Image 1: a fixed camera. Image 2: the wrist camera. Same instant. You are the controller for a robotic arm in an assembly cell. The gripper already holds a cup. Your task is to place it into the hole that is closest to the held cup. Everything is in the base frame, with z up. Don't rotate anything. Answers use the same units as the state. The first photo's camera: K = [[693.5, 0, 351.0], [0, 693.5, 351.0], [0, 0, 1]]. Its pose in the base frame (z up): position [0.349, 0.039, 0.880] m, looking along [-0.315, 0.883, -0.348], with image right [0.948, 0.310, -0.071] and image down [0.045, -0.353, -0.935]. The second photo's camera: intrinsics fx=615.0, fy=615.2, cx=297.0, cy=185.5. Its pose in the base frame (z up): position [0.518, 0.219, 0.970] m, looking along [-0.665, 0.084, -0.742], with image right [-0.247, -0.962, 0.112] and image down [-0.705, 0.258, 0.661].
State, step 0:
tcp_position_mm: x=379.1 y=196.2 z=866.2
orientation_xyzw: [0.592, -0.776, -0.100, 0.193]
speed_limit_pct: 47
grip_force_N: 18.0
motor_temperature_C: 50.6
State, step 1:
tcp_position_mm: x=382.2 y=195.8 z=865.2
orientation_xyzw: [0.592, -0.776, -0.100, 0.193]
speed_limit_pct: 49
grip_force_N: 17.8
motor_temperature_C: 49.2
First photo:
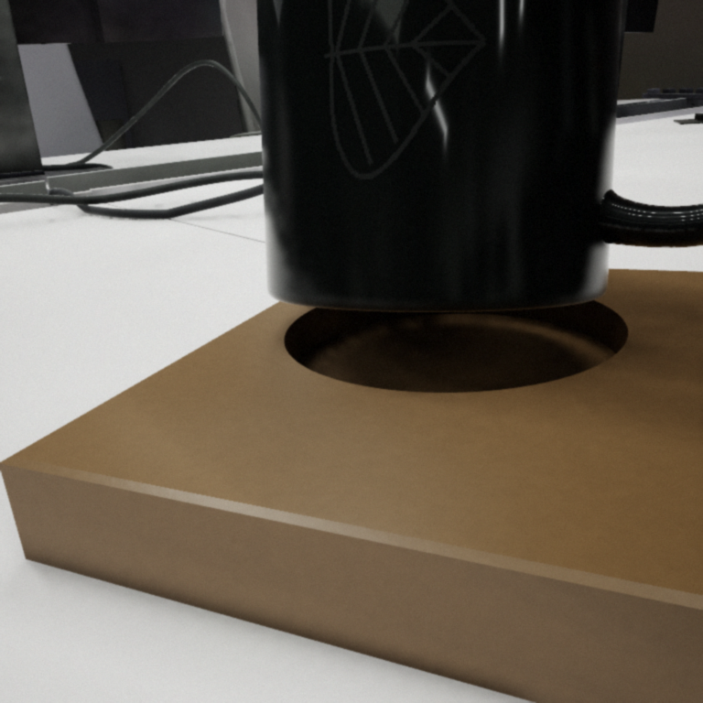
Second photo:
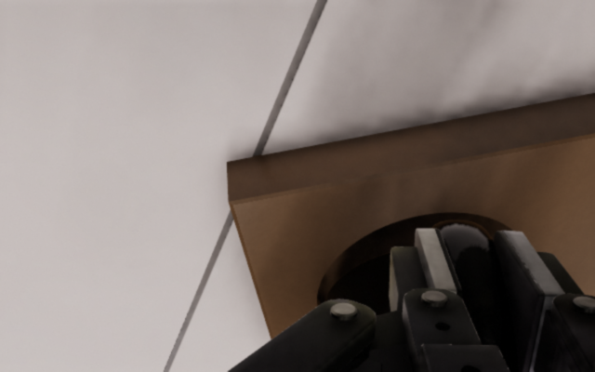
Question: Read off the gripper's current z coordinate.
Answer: 865.2 mm
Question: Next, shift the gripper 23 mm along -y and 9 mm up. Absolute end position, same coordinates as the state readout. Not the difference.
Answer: x=382.2 y=172.8 z=874.2
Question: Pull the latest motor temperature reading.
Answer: 49.2 C
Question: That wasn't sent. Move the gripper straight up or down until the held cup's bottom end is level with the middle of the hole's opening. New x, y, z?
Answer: x=382.2 y=195.8 z=857.2
